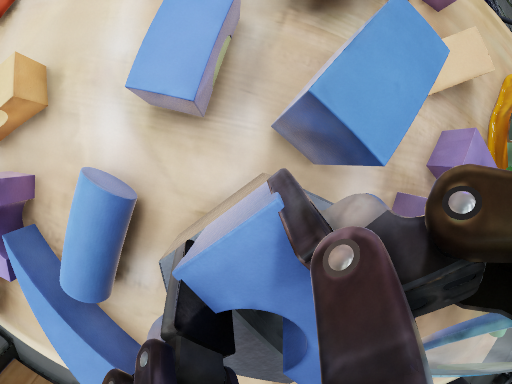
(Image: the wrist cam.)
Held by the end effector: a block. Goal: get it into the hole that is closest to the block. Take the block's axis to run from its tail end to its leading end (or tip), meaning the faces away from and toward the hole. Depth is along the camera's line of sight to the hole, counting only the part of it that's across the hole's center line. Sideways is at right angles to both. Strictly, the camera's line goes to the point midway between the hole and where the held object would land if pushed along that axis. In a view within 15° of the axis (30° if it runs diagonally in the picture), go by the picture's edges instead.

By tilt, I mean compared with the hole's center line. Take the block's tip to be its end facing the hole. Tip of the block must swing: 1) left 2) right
1

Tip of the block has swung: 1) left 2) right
2

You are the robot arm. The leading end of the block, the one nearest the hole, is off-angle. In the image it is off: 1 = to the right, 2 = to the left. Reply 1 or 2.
1

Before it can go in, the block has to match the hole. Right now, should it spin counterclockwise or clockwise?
clockwise

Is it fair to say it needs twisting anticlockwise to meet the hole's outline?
No

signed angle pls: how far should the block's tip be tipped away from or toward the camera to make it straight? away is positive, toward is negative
+2°

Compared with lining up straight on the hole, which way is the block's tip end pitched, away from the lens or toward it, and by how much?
Toward the lens, 2°

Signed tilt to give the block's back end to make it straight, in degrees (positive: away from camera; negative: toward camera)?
-2°

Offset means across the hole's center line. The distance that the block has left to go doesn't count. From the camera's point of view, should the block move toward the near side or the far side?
Toward the far side.

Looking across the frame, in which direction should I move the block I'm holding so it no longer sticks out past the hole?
To the left.
